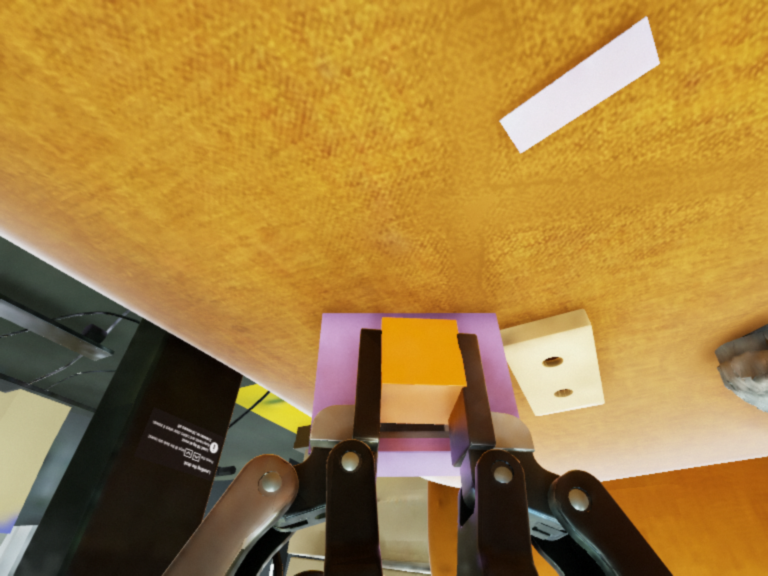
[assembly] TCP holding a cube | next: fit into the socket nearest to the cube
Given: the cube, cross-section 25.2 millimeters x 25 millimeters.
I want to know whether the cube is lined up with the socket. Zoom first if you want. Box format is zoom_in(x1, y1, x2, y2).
zoom_in(310, 310, 490, 490)
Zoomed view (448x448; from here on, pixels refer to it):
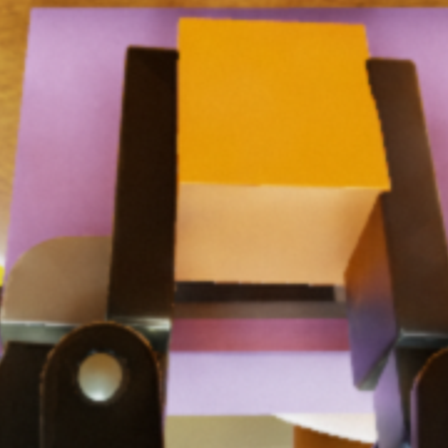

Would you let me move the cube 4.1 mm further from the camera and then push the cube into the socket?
Not yet. Swing the cube's back end 6° nearer to the camera, pivoting on its leading end. Then make that move, and guide it straight in.

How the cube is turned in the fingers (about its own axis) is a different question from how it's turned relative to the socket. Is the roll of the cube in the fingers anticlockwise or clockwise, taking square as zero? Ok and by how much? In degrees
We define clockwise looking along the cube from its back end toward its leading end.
anticlockwise, 1°

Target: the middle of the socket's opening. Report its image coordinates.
(253, 211)

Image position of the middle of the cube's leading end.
(256, 200)

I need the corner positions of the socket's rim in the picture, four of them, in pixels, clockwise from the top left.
(163, 130), (332, 130), (352, 301), (163, 302)

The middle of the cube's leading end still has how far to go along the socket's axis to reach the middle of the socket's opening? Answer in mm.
13.3 mm

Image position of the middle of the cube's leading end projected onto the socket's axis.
(259, 173)

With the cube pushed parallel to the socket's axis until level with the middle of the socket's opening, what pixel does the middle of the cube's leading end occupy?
(250, 236)

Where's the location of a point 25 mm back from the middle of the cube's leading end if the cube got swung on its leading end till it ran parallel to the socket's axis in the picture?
(271, 114)
